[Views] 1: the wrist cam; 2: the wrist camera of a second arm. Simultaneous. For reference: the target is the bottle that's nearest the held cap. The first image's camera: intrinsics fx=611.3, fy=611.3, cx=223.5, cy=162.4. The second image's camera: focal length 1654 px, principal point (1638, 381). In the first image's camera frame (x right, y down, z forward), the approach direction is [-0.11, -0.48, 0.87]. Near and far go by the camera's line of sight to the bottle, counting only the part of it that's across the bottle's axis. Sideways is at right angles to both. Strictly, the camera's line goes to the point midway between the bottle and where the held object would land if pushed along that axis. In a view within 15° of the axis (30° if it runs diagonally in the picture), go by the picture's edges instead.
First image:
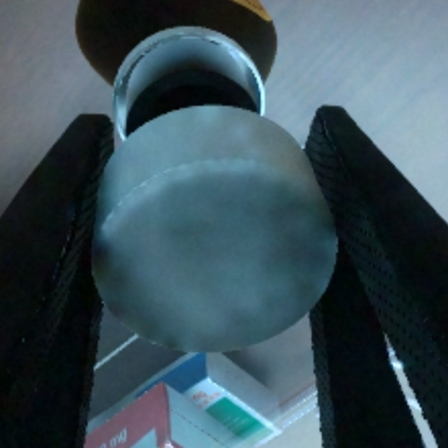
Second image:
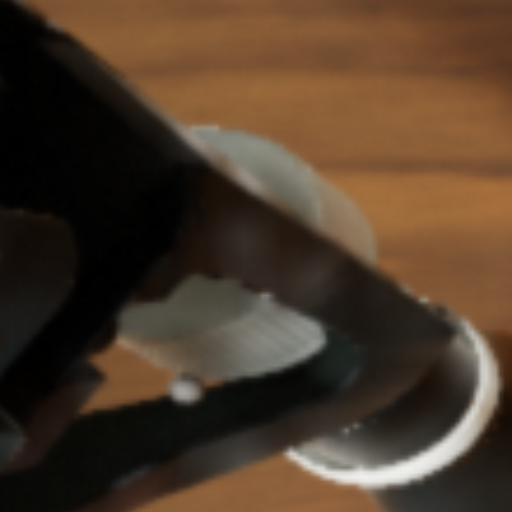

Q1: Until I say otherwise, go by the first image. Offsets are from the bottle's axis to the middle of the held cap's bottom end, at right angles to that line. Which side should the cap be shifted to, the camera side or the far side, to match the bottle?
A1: The far side, 2 mm.
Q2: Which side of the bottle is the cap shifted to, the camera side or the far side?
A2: The camera side, 2 mm.
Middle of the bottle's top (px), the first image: (194, 135)
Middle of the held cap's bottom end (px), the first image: (208, 204)
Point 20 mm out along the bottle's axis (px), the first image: (203, 194)
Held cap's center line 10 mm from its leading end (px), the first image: (214, 248)
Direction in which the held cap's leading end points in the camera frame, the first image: [-0.10, -0.49, 0.87]
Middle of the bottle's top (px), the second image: (334, 355)
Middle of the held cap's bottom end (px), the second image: (246, 273)
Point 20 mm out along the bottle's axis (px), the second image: (257, 304)
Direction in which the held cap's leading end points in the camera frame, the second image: [-0.19, 0.34, 0.92]
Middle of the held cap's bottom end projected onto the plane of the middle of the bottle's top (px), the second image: (349, 344)
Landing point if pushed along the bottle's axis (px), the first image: (194, 123)
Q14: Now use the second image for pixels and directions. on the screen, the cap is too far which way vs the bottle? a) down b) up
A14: b
